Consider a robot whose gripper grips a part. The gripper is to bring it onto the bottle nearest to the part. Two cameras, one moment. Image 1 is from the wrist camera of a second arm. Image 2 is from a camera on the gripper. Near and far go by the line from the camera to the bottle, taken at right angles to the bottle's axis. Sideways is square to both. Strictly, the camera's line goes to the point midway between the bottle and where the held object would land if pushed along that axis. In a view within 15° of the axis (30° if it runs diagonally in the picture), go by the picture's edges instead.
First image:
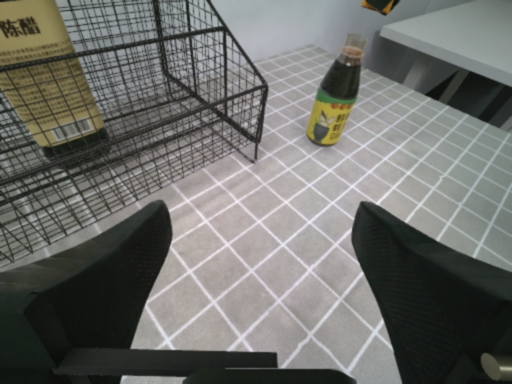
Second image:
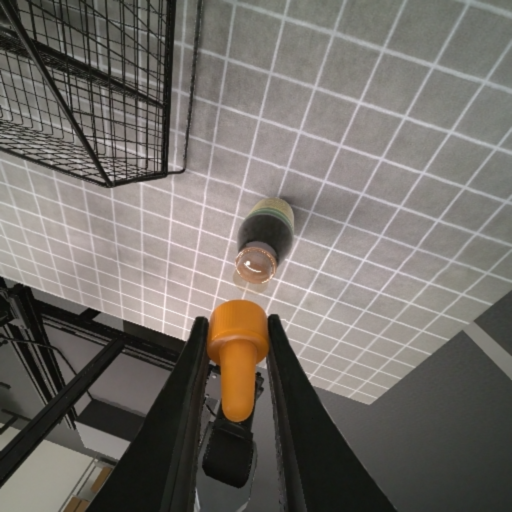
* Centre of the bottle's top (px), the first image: (352, 49)
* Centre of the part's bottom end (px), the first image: (374, 9)
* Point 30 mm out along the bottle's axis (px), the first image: (362, 22)
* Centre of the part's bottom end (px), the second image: (238, 320)
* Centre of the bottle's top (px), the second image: (254, 268)
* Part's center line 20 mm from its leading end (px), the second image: (238, 354)
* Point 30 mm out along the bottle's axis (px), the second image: (245, 294)
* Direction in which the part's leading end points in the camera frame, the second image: [-0.07, -0.47, 0.88]
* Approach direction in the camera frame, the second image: [0.17, -0.45, 0.87]
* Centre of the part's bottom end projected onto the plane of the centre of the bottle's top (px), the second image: (253, 277)
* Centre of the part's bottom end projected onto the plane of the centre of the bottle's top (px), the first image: (358, 51)
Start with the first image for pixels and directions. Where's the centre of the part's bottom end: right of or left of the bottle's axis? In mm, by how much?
7.5 mm right
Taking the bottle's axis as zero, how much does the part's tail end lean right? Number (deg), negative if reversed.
3
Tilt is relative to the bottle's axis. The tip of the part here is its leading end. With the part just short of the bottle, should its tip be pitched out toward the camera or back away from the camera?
Back away from the camera
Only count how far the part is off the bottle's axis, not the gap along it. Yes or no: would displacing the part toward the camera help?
No
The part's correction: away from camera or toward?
Away from the camera.
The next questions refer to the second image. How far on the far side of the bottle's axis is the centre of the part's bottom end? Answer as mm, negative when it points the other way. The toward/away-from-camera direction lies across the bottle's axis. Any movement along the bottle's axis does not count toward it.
7.7
